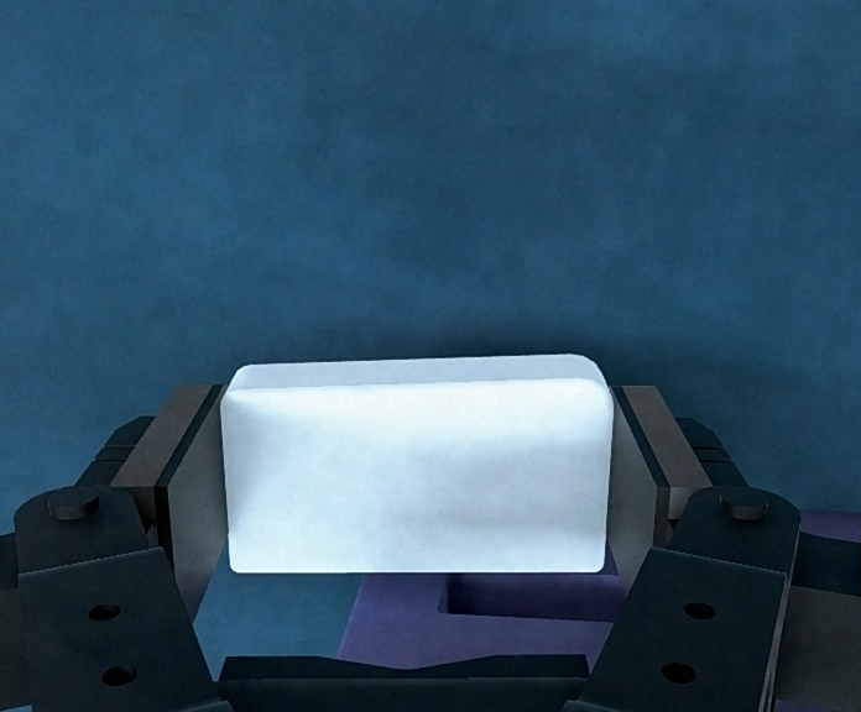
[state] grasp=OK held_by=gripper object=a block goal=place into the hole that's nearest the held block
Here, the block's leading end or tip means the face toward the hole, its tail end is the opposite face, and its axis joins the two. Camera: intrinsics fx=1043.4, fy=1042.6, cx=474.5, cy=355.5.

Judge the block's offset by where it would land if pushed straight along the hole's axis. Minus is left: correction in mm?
31 mm
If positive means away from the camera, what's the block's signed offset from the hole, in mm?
-3 mm
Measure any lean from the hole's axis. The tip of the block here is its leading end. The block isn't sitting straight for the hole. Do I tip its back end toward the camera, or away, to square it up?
Toward
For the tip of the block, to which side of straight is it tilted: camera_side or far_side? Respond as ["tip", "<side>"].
["tip", "camera_side"]
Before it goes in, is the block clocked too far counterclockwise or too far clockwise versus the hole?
counterclockwise
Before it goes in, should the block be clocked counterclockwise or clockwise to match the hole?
clockwise
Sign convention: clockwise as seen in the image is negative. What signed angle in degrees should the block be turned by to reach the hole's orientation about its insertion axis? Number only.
-7
